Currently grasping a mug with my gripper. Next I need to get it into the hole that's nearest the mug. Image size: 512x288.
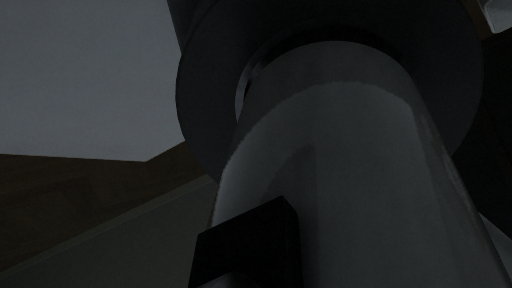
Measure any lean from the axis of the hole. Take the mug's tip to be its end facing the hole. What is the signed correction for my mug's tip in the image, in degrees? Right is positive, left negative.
-5.4°
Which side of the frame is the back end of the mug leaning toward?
Left
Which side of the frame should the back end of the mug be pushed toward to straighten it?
Right
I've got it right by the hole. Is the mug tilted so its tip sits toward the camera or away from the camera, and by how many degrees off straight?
Tip toward the camera, 1.7°
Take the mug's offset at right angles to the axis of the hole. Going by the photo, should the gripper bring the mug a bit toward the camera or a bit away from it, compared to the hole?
A bit away from the camera, 4.0 mm.
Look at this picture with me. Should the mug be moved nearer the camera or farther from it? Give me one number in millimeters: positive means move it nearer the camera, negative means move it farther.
-4.0 mm
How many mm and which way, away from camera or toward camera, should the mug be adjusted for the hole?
4.0 mm away from the camera.
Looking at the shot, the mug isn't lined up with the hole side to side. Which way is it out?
Left
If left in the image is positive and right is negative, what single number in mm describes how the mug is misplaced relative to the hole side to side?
+0.6 mm
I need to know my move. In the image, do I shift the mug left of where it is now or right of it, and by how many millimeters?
Right of it, 0.6 mm
